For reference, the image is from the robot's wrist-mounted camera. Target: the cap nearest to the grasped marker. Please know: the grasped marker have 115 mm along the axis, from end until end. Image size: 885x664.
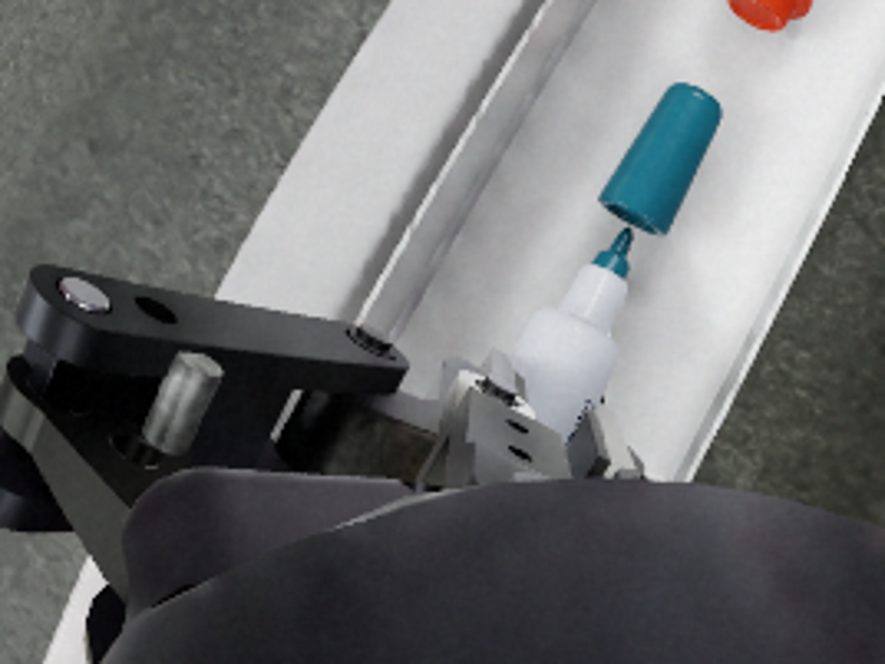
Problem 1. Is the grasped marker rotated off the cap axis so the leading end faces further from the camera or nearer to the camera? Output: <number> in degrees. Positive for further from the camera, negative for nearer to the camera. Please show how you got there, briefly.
If it were straight, the grasped marker would be seen about 81° from end-on
It's seen about 67° from end-on
Its rear end leans 81 - 67 = 14° nearer to the camera, so its leading end points further from the camera
Final answer: 14
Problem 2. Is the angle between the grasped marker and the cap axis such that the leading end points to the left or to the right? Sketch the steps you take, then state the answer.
Leading end at (631, 226)
30 mm back along its center line: (566, 356)
If it were straight, that would be at (559, 357)
The difference has a component of 5.2 px to the right
At about 5.18 px/mm, that's 5.2 / 5.18 = 1.0 mm
Its rear end leans asin(1.0 / 30) = 2° that way, so its leading end points to the left
Final answer: Left
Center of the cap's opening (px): (631, 219)
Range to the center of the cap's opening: 19.1 cm
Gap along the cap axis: 1.2 mm
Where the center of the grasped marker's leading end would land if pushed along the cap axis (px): (633, 220)
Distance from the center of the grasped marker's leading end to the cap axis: 0.7 mm
